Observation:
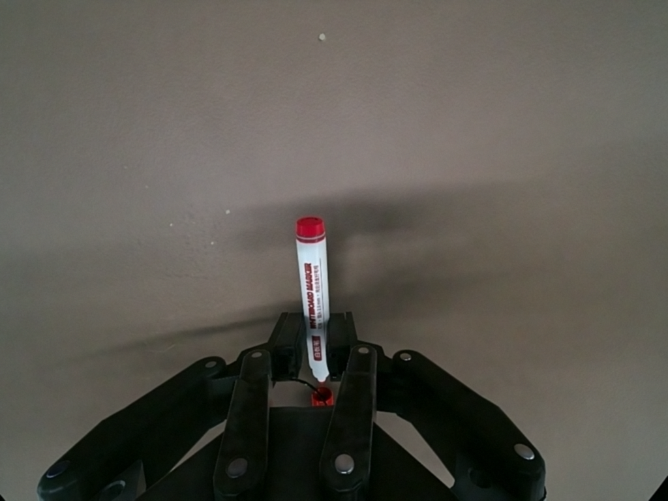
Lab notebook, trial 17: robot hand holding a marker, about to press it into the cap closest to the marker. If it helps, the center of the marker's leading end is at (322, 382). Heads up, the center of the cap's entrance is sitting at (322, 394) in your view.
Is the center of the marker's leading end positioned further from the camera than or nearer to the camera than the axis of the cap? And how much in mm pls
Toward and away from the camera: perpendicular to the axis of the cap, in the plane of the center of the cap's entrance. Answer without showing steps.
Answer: 1.5 mm nearer

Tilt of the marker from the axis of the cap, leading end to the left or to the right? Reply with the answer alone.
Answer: right

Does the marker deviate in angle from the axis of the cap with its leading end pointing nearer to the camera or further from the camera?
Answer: further
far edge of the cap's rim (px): (322, 387)
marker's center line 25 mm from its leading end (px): (320, 361)
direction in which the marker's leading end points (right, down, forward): [0.03, 0.88, 0.47]
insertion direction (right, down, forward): [0.02, 0.98, 0.22]
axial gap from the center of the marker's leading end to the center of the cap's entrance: 11.8 mm
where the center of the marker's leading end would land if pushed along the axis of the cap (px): (322, 395)
